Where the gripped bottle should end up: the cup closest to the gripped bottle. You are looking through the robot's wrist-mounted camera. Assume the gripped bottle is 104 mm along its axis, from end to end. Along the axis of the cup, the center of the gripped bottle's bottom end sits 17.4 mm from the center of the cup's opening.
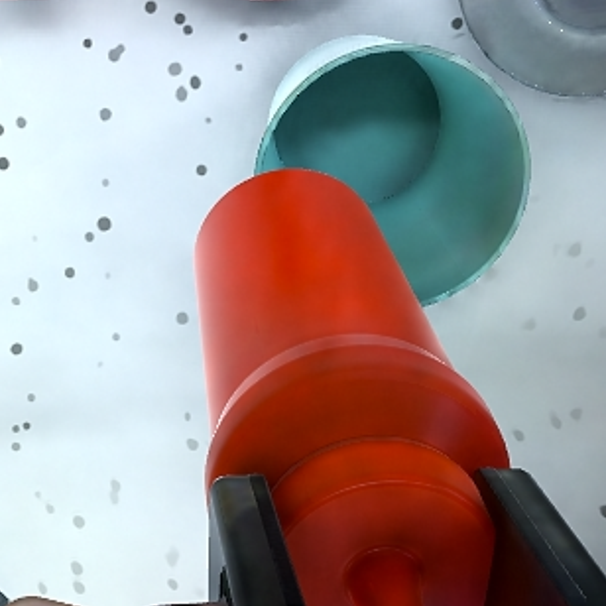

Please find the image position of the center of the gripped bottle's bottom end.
(284, 251)

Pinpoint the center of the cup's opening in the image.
(390, 183)

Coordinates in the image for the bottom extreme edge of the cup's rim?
(379, 307)

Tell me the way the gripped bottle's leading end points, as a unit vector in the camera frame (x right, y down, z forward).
[0.03, -0.52, 0.86]

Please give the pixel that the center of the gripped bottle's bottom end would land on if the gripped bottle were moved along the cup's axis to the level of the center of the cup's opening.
(280, 228)

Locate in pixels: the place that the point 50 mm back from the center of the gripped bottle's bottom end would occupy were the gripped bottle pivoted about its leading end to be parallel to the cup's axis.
(302, 341)

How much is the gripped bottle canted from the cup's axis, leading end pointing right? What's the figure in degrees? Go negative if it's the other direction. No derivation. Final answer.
-5.0

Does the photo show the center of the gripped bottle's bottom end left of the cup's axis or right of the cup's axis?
Left

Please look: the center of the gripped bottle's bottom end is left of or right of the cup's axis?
Left

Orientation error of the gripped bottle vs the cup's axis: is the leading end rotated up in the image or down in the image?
Up

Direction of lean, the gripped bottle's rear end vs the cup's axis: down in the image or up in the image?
Down

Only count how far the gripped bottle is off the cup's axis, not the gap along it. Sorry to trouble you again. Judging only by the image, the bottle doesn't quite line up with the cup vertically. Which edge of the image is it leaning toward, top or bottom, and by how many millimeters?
Bottom, 9 mm

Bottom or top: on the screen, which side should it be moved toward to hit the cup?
top
